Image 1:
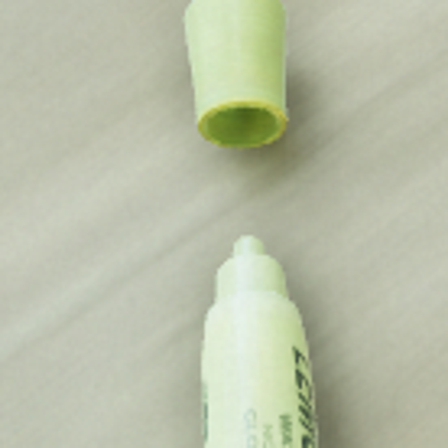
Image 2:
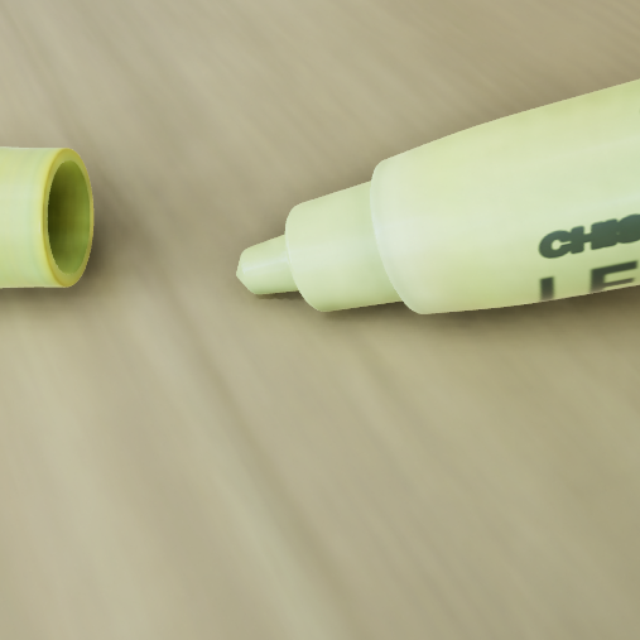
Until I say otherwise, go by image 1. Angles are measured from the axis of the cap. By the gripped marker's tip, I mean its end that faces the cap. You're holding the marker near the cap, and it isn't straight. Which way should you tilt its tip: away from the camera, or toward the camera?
toward

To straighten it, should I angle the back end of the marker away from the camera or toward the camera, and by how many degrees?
Away from the camera, 19.0 degrees

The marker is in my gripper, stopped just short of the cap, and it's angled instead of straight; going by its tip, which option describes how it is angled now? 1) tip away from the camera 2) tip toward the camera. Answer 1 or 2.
1

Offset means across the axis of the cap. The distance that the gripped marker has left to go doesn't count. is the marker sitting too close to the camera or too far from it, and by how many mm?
too far from the camera, 8.7 mm
